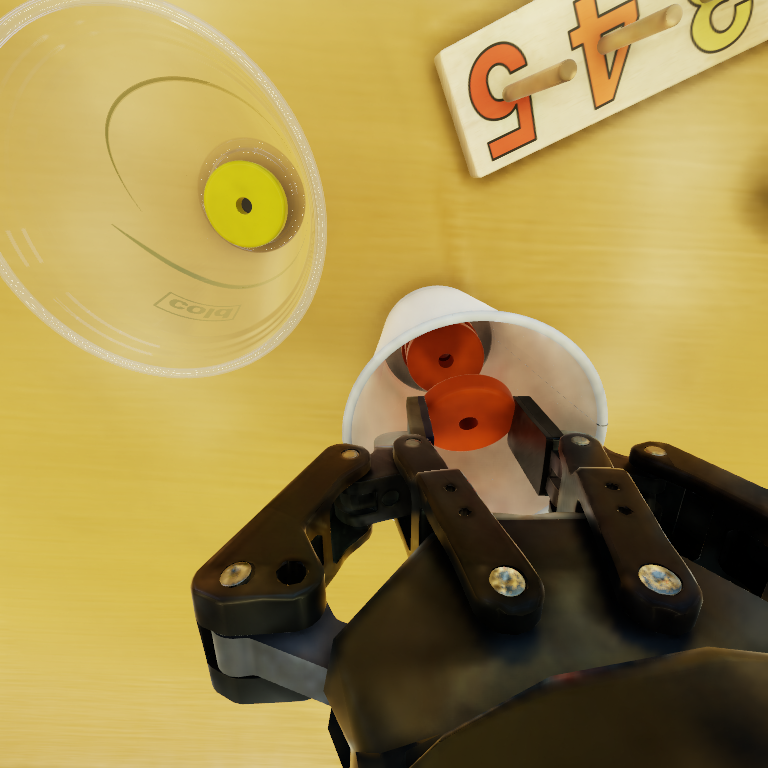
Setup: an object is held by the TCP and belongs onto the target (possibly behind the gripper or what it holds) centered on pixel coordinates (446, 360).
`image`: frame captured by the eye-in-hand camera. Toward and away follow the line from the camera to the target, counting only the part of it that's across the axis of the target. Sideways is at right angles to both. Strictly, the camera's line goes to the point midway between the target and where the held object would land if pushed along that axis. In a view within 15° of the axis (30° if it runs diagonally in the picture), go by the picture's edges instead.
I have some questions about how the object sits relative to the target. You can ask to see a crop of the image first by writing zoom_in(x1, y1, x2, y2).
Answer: zoom_in(360, 280, 540, 460)
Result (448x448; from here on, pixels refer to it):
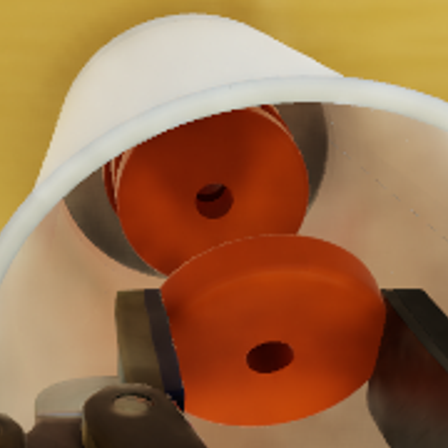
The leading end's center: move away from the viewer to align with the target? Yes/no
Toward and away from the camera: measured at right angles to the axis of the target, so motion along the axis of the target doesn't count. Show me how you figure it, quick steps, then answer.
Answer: Leading end at [259, 314], target at [214, 201]
Gap along the axis ≈ 41.4 mm
Pushed straight on, it lands at [220, 217]
Its miss has a component of 17.3 px away from the viewer
Scale that way ≈ 4.64 px/mm
Offset = 17.3 / 4.64 = 3.7 mm
Answer: no
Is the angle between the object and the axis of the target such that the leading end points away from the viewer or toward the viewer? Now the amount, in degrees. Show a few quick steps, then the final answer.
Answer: If it were straight, the object would be seen about 30° from end-on
It's seen about 49° from end-on
Its rear end leans 49 - 30 = 19° away from the viewer, so its leading end points toward the viewer
Answer: toward, 19°
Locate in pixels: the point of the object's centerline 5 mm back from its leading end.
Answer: [265, 337]
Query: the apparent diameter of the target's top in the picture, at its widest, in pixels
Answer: 194 px
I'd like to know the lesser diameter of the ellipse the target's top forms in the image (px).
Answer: 174 px
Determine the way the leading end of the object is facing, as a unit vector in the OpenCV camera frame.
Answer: [-0.04, -0.70, 0.72]
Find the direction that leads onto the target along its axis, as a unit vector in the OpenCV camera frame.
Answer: [-0.01, -0.42, 0.91]
